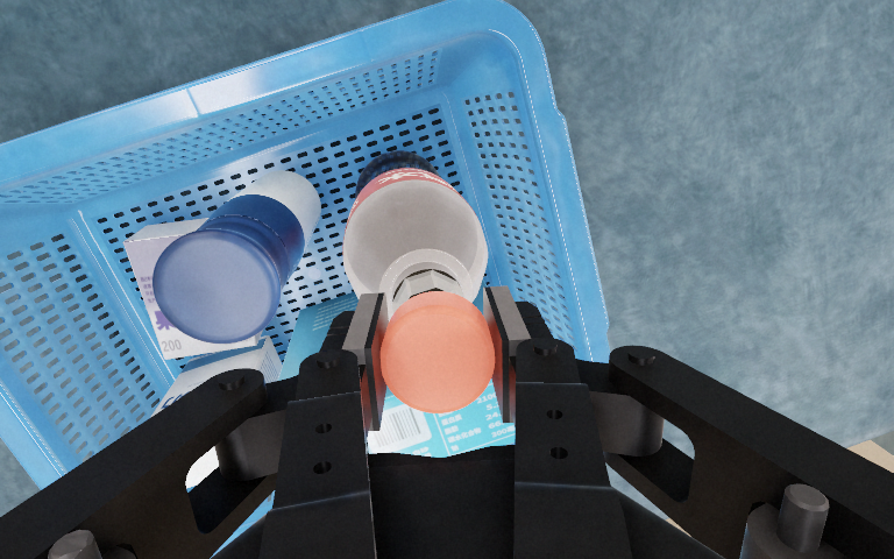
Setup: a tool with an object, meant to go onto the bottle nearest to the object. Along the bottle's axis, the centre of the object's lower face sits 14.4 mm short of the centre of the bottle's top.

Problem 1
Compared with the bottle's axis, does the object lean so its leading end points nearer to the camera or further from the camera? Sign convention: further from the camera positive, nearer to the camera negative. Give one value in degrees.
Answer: 7
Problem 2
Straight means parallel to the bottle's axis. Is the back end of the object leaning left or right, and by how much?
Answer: Left, 5°
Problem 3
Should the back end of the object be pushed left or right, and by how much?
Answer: Right, 5°
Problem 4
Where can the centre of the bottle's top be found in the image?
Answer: [432, 319]
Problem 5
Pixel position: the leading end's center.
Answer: [437, 339]
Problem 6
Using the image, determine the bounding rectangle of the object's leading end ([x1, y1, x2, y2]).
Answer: [386, 289, 489, 387]
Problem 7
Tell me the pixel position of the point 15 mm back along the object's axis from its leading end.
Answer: [437, 360]
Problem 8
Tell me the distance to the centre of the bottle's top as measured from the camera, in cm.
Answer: 16.1 cm
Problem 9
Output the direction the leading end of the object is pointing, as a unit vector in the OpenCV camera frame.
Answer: [-0.01, -0.24, 0.97]
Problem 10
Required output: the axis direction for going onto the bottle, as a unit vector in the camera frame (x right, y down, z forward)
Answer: [-0.13, -0.33, 0.94]
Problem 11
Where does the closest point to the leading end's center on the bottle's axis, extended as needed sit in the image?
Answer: [438, 340]
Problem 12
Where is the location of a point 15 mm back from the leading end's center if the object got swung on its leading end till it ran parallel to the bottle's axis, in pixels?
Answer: [444, 365]
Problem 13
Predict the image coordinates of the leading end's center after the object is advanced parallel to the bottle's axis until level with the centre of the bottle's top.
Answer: [432, 319]
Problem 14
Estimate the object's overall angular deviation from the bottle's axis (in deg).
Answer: 9°
